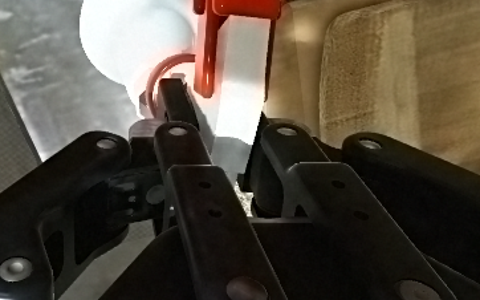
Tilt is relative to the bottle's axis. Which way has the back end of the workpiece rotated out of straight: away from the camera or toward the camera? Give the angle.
Toward the camera, 23°

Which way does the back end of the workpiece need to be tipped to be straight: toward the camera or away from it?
The back end needs to be tipped away from the camera.

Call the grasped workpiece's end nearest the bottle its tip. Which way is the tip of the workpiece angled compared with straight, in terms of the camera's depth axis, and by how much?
Away from the camera, 23°

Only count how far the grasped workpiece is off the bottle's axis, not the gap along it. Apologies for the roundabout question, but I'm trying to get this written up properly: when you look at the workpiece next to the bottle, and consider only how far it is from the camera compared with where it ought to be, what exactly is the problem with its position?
It's too close to the camera

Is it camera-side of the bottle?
Yes.

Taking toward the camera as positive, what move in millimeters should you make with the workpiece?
-11 mm

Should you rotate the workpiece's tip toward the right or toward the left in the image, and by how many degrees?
Toward the right, 6°

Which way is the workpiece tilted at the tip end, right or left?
Left

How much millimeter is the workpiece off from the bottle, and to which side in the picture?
10 mm to the right

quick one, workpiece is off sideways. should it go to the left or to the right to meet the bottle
to the left
